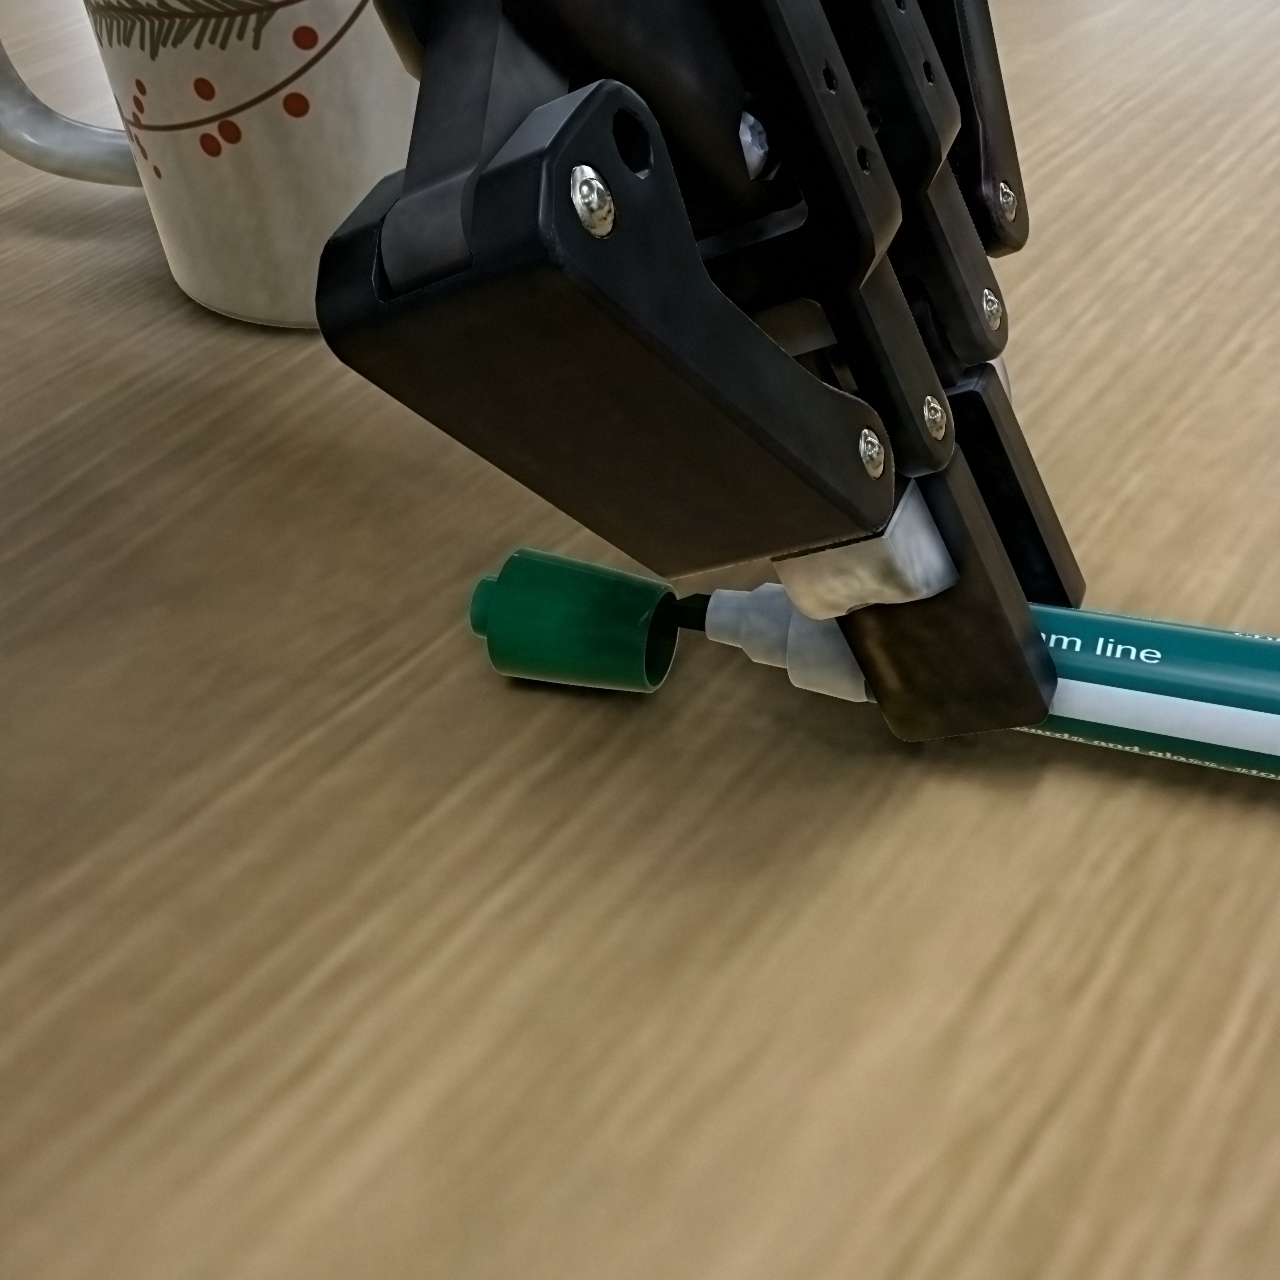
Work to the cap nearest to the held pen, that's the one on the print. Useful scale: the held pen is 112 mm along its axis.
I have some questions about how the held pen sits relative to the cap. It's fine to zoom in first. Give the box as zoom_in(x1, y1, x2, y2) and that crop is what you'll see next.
zoom_in(570, 470, 890, 790)
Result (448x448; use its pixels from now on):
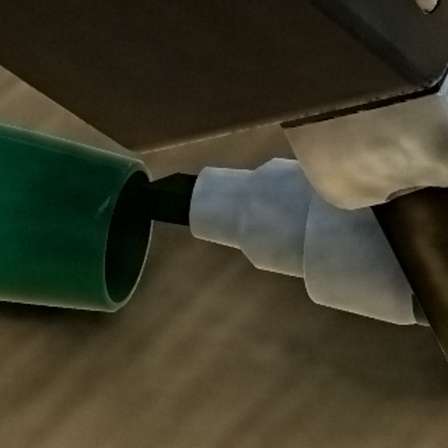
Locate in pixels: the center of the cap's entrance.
(128, 236)
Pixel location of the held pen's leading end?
(142, 196)
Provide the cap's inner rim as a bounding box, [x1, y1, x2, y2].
[104, 170, 151, 302]
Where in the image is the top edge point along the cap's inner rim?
(141, 170)
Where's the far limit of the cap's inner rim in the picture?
(148, 239)
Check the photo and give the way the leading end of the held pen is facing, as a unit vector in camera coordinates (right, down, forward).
[-0.93, -0.16, 0.33]
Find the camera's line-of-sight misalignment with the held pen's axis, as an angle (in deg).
71
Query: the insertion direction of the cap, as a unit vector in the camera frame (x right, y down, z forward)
[-0.93, -0.18, 0.32]
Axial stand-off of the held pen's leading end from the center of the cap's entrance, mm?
0.2 mm
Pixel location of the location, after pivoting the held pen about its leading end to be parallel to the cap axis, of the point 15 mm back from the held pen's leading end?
(283, 222)
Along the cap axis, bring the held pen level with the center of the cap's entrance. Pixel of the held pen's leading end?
(141, 196)
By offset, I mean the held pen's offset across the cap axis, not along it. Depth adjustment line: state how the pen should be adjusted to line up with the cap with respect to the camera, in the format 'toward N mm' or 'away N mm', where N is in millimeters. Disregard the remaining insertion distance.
toward 1.6 mm
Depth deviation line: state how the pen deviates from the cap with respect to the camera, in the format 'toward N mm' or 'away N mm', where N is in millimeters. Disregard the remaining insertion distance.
away 1.6 mm
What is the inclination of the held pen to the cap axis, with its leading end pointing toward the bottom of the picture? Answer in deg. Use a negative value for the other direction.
1
